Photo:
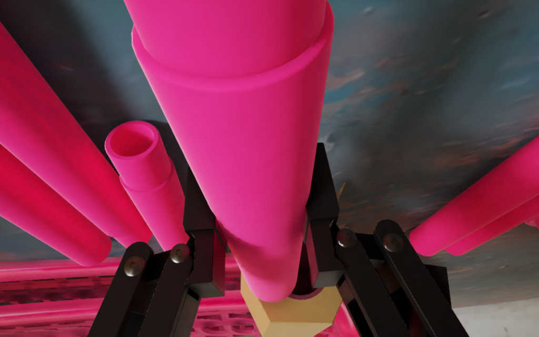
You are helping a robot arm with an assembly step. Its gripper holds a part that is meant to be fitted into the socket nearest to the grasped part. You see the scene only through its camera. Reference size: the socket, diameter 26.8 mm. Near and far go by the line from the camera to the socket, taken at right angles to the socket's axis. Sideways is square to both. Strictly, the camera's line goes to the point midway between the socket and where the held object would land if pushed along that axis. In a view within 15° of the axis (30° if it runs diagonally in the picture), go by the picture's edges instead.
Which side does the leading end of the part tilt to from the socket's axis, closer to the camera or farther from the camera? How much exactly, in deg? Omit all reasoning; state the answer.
farther, 5°

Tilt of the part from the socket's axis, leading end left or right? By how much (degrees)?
right, 5°

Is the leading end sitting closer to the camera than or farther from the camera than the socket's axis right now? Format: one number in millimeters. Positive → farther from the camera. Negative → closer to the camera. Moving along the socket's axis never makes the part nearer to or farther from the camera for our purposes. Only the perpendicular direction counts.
-10.1

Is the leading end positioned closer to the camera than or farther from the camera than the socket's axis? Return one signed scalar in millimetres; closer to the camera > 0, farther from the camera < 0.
10.1

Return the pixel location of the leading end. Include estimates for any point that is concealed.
[271, 275]

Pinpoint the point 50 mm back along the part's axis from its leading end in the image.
[267, 244]

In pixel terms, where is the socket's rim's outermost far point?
[307, 246]

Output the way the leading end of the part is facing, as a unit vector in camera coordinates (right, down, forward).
[0.04, 0.52, 0.86]

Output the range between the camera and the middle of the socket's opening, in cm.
17.6 cm

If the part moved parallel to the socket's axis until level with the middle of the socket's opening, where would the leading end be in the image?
[271, 276]

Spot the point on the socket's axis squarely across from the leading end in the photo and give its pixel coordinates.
[299, 267]
